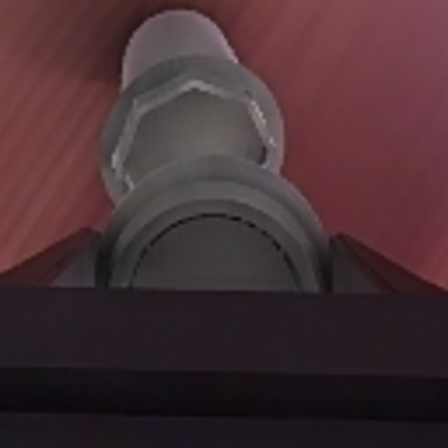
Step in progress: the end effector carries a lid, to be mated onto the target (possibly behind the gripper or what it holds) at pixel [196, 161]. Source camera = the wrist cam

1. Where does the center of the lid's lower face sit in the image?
(213, 279)
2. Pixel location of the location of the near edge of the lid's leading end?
(191, 155)
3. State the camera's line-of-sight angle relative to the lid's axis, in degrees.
31
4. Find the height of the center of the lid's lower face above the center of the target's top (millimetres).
32.8
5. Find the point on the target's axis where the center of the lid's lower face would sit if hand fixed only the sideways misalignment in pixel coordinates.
(222, 291)
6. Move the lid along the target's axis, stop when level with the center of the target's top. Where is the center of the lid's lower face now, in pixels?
(189, 151)
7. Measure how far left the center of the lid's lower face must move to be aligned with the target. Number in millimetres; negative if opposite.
-0.9
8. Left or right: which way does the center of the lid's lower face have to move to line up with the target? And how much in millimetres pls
0.9 mm right
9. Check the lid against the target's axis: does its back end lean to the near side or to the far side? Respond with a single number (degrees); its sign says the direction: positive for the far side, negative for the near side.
-7
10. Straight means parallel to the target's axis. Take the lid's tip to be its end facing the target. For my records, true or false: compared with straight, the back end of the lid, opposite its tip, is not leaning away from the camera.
True
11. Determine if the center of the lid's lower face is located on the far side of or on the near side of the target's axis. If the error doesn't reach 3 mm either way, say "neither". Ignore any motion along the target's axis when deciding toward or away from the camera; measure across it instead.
neither
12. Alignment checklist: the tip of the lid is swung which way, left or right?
right
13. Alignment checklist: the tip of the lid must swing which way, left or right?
left
